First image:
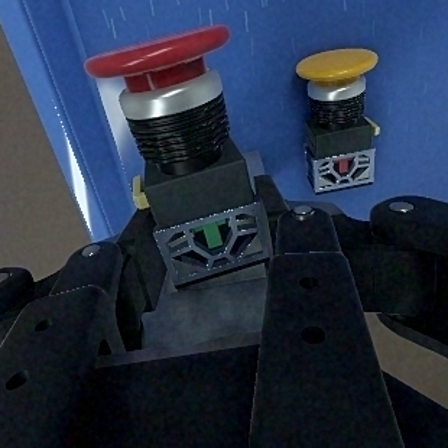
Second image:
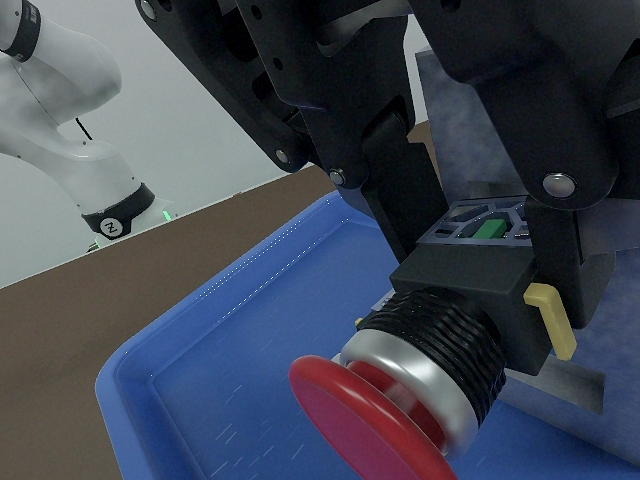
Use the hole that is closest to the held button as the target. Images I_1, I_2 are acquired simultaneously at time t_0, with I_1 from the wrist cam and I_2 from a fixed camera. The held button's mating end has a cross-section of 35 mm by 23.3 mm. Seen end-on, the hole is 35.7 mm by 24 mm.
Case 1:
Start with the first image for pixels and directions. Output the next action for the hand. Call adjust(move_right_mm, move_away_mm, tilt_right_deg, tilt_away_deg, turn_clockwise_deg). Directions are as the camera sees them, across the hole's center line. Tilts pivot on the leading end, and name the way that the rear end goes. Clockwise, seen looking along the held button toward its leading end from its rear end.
adjust(-2.2, -1.6, 1, 1, 10)
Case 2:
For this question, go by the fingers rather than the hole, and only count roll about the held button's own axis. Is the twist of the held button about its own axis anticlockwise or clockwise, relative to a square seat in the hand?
Anticlockwise
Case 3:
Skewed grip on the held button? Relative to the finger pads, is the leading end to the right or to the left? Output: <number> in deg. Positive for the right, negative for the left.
+2.4
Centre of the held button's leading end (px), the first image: (219, 256)
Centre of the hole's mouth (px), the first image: (215, 261)
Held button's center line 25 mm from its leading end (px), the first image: (203, 201)
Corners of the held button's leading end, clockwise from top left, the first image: (173, 252), (255, 227), (272, 261), (176, 291)
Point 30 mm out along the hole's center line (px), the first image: (195, 192)
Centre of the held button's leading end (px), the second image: (526, 227)
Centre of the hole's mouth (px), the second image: (534, 221)
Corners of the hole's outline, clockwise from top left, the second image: (467, 180), (615, 188), (610, 268), (477, 243)
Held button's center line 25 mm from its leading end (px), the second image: (486, 280)
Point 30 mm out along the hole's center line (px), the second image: (483, 289)
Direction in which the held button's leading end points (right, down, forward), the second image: [0.67, -0.56, 0.49]
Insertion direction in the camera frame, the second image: [0.67, -0.58, 0.47]
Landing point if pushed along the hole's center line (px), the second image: (527, 226)
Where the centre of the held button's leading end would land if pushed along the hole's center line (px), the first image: (219, 257)
